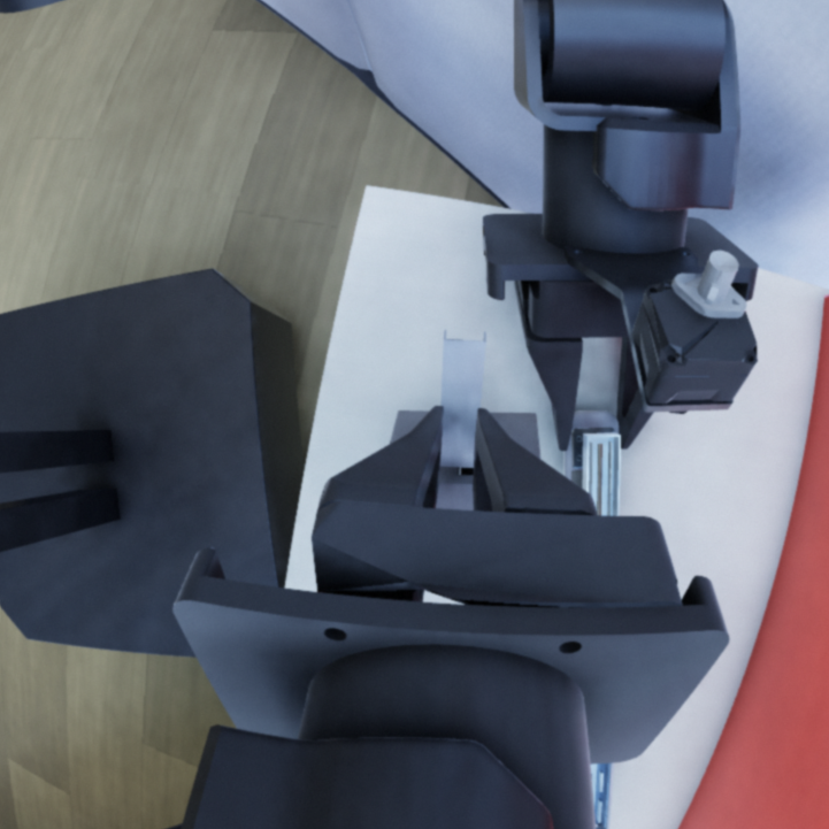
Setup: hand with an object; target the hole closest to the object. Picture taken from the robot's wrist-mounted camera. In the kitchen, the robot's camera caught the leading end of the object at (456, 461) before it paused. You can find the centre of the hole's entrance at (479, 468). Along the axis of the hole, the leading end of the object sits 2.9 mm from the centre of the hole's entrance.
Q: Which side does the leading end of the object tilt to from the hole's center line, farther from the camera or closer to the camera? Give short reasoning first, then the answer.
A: If it were straight, the object would be seen about 53° from end-on
It's seen about 48° from end-on
Its tail end leans 53 - 48 = 5° closer to the camera, so its leading end points farther from the camera
So: Farther
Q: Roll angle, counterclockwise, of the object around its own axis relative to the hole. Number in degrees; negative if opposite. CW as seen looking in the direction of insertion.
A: 1
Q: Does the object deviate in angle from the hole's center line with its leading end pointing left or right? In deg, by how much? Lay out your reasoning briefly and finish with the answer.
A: Leading end at (456, 461)
50 mm back along its center line: (464, 338)
If it were straight, that would be at (455, 332)
The difference has a component of 10.0 px right
At about 3.25 px/mm, that's 10.0 / 3.25 = 3.1 mm
Its tail end leans asin(3.1 / 50) = 4° that way, so its leading end points left
So: 4 degrees left
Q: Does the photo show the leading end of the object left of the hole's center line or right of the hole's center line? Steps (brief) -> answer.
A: Leading end at (456, 461), hole at (479, 468)
Gap along the axis ≈ 2.9 mm
Pushed straight in, it lands at (456, 467)
Its miss has a component of 23.2 px left
Scale that way ≈ 2.8 px/mm
Offset = 23.2 / 2.8 = 8.3 mm
So: Left
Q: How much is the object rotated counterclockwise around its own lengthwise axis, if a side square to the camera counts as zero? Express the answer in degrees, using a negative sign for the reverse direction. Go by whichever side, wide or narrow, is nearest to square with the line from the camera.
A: 1
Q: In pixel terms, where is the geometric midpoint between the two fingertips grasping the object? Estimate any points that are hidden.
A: (459, 423)
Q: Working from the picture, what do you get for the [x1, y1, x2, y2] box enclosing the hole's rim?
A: [459, 461, 500, 475]
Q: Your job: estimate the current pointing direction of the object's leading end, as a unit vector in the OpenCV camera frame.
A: [-0.03, 0.83, 0.56]
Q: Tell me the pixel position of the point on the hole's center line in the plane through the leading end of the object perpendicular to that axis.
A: (480, 461)
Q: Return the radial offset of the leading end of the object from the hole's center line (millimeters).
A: 8.3
